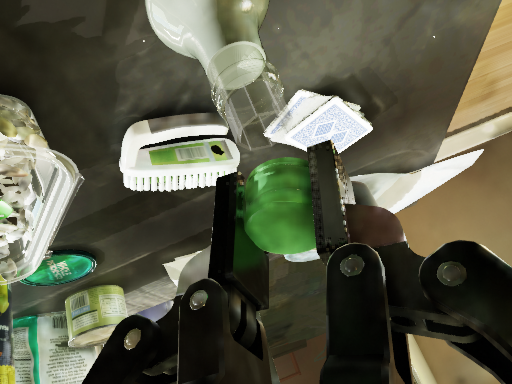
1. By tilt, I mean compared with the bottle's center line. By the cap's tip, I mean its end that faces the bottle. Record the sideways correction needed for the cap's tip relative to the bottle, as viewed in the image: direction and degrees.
Left, 15°
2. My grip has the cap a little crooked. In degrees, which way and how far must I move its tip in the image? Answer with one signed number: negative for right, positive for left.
15°
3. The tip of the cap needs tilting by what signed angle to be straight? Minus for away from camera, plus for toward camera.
+17°
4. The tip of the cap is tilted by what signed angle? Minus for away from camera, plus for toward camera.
-17°
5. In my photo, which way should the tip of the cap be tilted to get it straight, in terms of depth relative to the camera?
Toward the camera
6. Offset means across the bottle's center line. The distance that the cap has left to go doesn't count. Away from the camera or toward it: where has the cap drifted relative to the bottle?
Away from it
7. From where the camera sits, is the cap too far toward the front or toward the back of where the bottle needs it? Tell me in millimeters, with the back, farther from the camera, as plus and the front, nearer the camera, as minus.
+2.2 mm
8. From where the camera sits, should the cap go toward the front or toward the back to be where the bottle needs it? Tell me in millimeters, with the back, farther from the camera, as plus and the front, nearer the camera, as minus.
-2.2 mm
